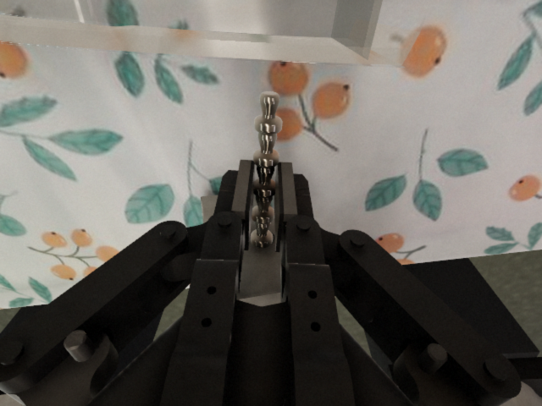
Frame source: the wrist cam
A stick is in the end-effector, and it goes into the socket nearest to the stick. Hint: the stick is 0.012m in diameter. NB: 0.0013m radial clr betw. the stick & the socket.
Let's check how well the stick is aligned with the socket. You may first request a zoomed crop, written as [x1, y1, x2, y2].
[200, 180, 320, 300]
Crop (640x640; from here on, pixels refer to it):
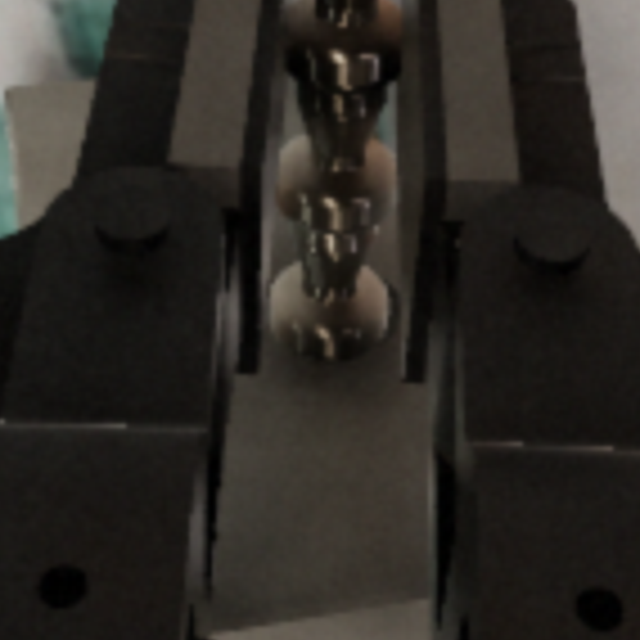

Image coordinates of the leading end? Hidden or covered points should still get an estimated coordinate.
(327, 330)

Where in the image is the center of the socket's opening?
(334, 308)

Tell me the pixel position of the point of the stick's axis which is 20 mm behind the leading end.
(336, 169)

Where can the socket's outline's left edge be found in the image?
(264, 305)

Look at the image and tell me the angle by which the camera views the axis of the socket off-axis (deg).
51

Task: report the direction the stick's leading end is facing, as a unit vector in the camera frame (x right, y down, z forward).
[-0.06, 0.83, 0.55]

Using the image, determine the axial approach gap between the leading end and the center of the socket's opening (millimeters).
1

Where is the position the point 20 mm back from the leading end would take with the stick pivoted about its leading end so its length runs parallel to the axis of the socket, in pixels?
(334, 168)

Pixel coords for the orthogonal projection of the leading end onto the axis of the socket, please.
(335, 297)

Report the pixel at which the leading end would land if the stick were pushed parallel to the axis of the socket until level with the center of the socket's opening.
(327, 341)

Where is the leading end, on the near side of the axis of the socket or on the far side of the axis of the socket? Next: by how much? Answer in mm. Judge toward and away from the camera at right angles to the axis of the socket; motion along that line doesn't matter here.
5 mm to the near side

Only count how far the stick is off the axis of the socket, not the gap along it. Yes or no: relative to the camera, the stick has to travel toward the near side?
No

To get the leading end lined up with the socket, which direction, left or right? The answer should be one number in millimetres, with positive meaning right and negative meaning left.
1

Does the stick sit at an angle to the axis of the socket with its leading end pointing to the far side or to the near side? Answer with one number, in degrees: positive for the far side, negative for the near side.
0
